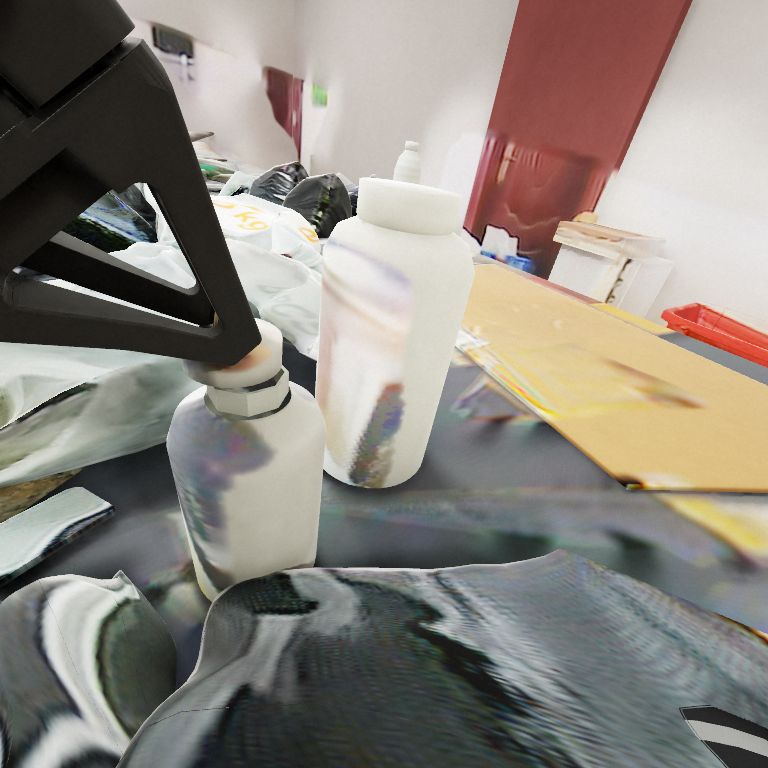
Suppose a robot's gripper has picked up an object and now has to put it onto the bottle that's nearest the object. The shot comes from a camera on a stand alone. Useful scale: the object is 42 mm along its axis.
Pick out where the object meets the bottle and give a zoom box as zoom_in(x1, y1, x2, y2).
zoom_in(100, 230, 320, 450)
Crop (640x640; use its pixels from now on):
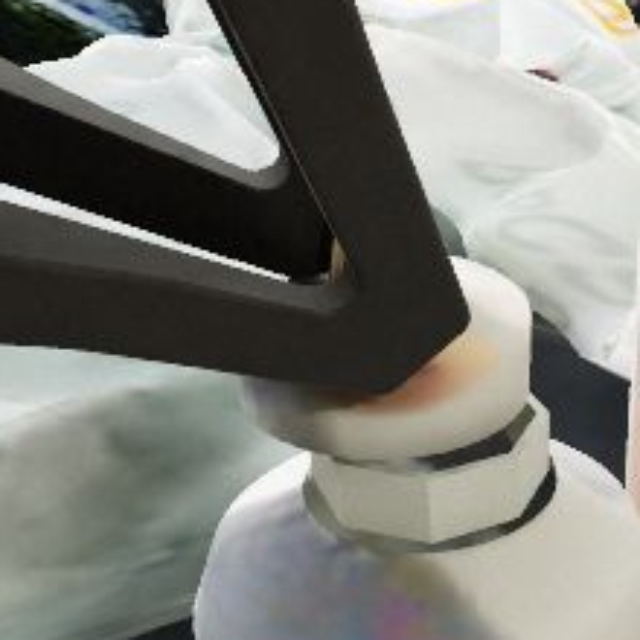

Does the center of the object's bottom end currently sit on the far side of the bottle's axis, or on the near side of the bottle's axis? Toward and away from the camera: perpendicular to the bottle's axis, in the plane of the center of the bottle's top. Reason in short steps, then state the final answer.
Bottom at [390, 388], bottle at [430, 413]
Gap along the axis ≈ 1.8 mm
Pushed straight on, it lands at [391, 399]
Its miss has a component of 16.1 px to the far side
Scale that way ≈ 3.8 px/mm
Offset = 16.1 / 3.8 = 4.2 mm
=> far side

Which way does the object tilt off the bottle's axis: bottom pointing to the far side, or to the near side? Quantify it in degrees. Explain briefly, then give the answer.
If it were straight, the object would be seen about 59° from end-on
It's seen about 59° from end-on
Its back end leans 59 - 59 = 0°
=> 0°

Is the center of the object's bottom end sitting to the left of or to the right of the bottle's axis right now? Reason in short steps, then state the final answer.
Bottom at [390, 388], bottle at [430, 413]
Gap along the axis ≈ 1.8 mm
Pushed straight on, it lands at [391, 399]
Its miss has a component of 37.5 px left
Scale that way ≈ 7.69 px/mm
Offset = 37.5 / 7.69 = 4.9 mm
=> left
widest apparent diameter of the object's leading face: 289 px
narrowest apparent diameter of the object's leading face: 138 px
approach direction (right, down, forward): [-0.15, 0.83, 0.54]
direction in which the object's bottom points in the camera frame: [-0.17, 0.83, 0.54]
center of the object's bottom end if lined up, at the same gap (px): [429, 402]
